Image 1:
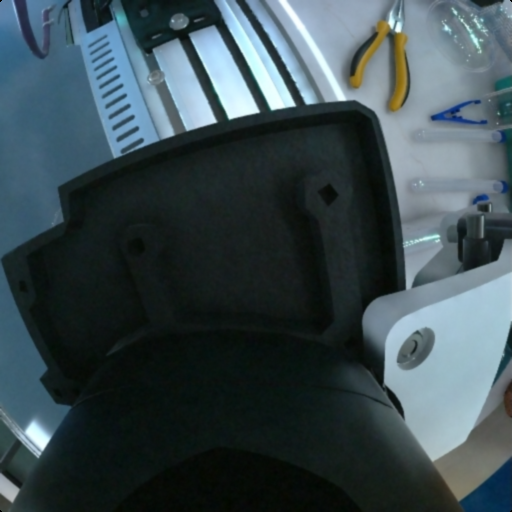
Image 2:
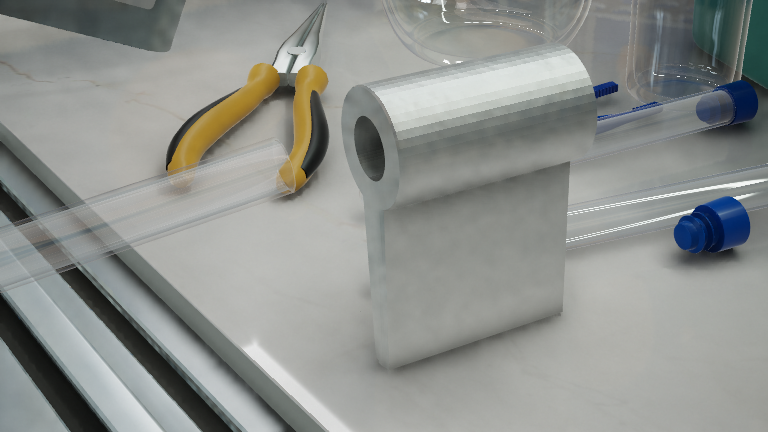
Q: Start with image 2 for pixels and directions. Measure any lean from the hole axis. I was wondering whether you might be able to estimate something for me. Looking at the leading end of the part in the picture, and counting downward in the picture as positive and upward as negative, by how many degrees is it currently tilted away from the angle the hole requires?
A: -5°

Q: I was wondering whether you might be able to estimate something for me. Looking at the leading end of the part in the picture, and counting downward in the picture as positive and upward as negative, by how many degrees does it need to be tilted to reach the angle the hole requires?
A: +5°

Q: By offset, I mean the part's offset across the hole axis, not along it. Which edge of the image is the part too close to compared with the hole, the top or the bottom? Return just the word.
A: top

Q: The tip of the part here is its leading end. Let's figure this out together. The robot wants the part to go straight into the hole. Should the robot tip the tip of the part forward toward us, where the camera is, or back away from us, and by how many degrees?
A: Back away from us, 4 degrees.

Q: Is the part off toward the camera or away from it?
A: away

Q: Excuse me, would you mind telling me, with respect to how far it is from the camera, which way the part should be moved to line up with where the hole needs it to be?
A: Nearer the camera

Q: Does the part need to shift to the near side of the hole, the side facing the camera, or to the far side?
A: near
